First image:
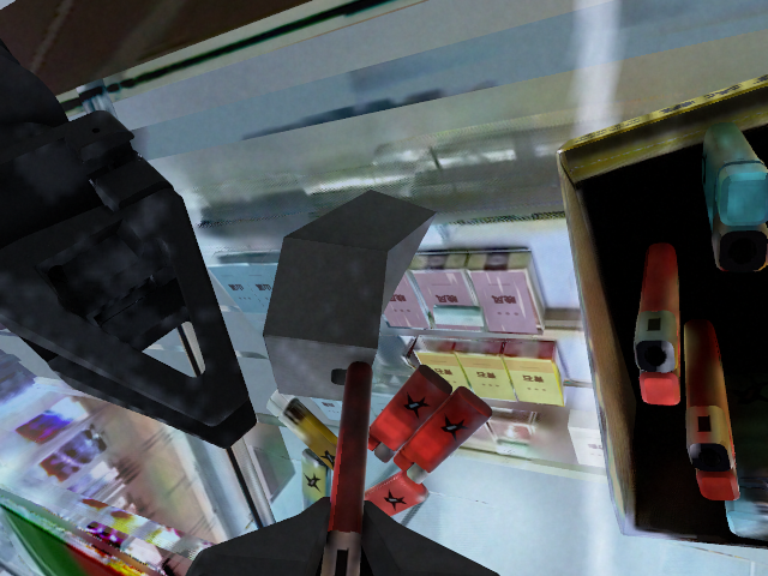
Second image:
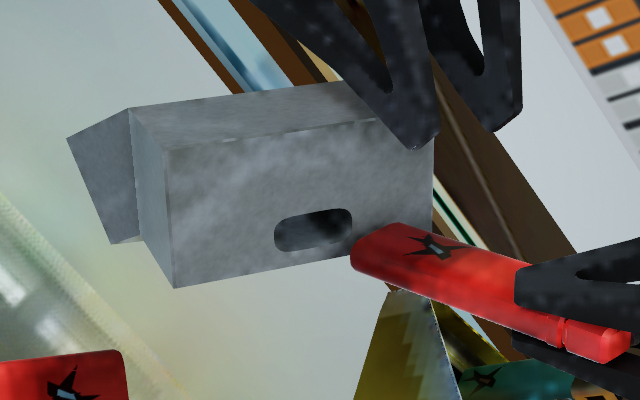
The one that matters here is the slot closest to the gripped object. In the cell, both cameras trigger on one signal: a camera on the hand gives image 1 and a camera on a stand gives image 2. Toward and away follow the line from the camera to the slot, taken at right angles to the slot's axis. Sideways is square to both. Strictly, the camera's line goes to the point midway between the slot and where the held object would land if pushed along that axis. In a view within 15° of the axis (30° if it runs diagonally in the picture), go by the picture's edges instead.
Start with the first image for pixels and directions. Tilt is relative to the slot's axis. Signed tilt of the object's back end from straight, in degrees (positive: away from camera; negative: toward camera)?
-25°

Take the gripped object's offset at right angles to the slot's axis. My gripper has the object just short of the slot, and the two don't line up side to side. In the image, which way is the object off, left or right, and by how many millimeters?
Right, 6.1 mm

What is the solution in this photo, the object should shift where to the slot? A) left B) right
A

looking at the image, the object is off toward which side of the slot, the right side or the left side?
the right side

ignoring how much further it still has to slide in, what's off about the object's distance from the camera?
it's too close

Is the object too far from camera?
No
